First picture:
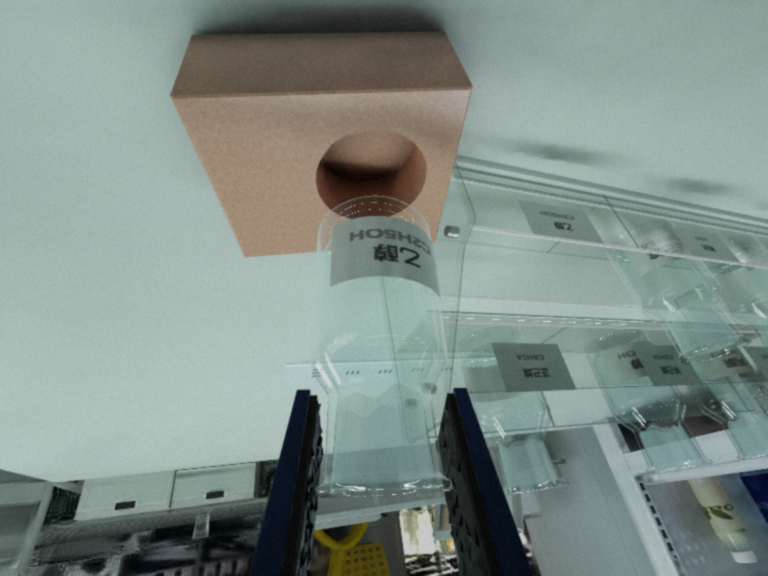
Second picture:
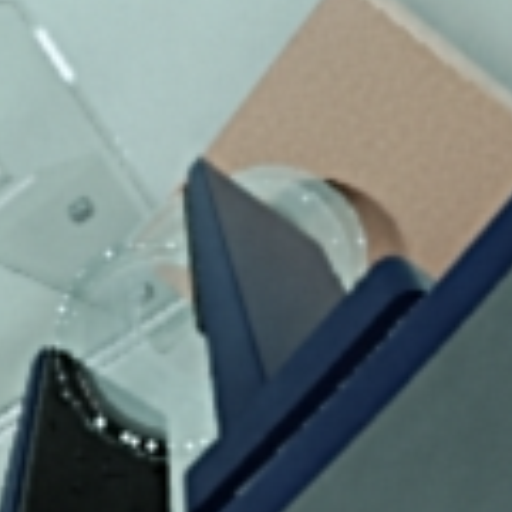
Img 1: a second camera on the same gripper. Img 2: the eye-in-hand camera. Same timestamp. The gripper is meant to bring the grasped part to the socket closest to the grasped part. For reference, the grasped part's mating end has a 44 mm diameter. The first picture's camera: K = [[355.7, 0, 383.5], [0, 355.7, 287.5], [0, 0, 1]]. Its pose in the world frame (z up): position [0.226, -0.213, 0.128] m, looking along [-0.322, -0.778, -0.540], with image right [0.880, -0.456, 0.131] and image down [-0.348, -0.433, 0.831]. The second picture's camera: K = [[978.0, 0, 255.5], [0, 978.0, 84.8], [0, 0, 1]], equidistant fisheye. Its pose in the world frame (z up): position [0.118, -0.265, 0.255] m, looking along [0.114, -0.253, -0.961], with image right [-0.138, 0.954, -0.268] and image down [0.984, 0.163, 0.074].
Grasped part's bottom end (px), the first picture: (373, 235)
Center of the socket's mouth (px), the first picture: (371, 181)
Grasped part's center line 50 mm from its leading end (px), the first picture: (378, 354)
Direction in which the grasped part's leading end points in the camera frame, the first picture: [-0.04, -0.84, 0.53]
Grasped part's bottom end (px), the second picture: (277, 256)
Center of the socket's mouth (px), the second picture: (322, 265)
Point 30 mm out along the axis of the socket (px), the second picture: (296, 297)
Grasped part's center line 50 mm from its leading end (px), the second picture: (223, 299)
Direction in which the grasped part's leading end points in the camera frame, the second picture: [0.23, 0.00, 0.97]
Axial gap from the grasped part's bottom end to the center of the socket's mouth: 20.4 mm
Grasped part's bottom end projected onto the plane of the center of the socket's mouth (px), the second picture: (297, 237)
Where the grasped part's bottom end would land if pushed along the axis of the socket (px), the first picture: (368, 199)
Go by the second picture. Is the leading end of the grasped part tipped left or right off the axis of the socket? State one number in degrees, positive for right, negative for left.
-2
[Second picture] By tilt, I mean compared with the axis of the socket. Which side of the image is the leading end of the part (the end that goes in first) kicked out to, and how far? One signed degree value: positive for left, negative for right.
2°
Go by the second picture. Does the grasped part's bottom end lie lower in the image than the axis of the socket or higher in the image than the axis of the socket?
Higher
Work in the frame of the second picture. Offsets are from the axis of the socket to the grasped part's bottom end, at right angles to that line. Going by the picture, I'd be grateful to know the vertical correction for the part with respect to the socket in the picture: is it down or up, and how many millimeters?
Down, 7.1 mm
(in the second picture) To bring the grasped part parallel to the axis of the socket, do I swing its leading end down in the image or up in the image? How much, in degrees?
Up, 5 degrees
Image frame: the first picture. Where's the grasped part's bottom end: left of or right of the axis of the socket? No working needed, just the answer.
Left
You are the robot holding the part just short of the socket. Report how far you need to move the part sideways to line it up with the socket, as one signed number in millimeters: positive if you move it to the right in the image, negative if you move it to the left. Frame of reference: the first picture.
+2.6 mm
